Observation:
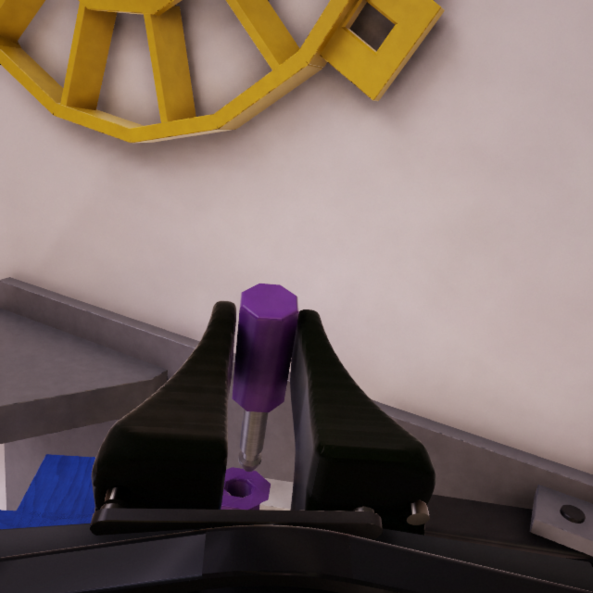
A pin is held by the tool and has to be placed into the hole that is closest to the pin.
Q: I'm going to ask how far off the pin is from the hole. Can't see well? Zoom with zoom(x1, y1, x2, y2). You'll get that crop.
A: zoom(180, 380, 320, 520)
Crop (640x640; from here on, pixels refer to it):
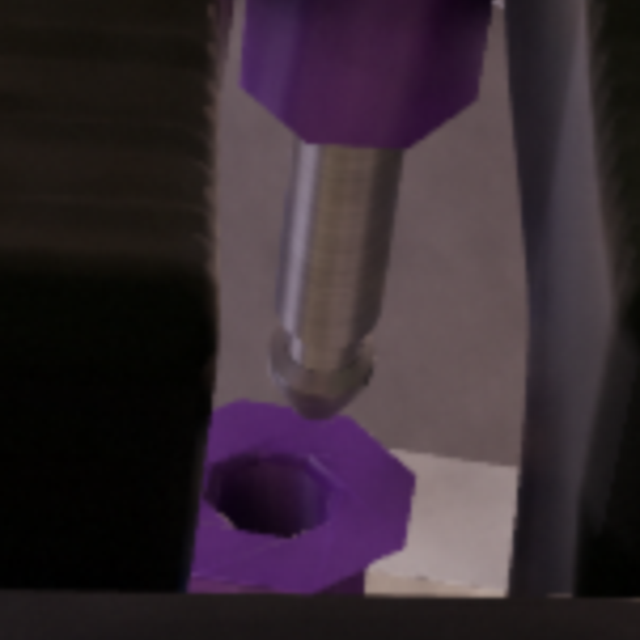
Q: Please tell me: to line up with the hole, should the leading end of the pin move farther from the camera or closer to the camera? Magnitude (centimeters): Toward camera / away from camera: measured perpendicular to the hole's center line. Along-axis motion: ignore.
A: closer, 0.1 cm
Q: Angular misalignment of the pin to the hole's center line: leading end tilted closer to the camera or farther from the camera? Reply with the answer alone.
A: farther
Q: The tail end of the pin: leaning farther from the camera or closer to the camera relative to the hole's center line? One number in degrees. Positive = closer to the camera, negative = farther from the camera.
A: +19
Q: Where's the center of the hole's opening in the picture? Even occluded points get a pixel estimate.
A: [273, 492]
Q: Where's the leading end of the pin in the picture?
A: [316, 399]
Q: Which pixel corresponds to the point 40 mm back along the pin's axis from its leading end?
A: [361, 40]
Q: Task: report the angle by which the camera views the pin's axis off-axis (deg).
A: 36°
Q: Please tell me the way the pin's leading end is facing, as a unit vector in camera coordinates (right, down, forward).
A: [-0.13, 0.78, 0.61]
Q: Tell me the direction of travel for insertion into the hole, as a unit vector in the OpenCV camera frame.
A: [-0.12, 0.94, 0.31]
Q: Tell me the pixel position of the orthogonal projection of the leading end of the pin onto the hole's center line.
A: [283, 401]
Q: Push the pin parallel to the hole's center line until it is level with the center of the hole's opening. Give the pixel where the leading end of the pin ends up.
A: [305, 490]
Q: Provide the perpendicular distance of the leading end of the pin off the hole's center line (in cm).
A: 0.3 cm
